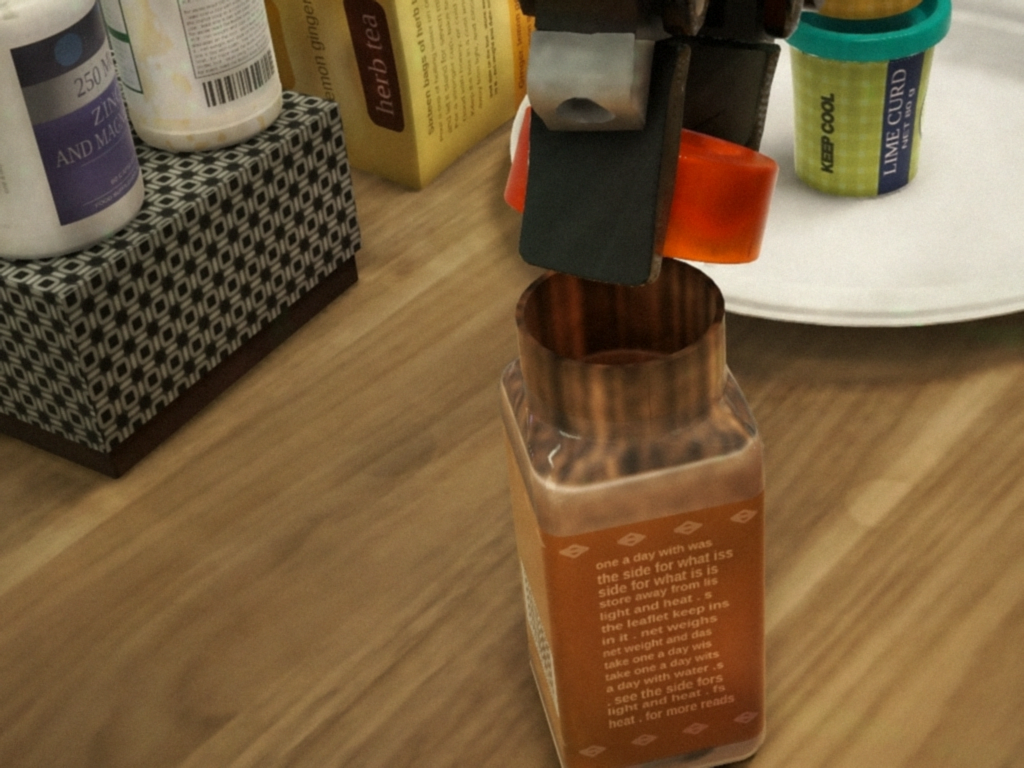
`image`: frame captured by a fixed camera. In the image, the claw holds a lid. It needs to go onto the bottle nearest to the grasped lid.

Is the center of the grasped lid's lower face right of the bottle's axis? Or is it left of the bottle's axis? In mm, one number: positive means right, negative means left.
2.8
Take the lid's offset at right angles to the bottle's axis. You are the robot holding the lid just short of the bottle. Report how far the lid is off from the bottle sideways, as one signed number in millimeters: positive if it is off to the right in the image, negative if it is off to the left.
+2.8 mm
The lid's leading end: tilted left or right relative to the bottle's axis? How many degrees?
Left, 16.5°
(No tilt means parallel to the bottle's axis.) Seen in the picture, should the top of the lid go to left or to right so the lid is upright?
left
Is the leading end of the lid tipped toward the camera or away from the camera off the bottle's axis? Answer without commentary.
Toward
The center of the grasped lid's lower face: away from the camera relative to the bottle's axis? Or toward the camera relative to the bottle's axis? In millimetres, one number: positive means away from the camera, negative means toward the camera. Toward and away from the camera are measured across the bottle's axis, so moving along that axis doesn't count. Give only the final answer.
-1.8
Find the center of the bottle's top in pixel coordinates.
(619, 308)
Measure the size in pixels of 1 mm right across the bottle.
5.7
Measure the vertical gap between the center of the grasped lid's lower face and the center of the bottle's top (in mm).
17.7 mm
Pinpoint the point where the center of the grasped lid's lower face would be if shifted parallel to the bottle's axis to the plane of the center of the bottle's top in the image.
(635, 312)
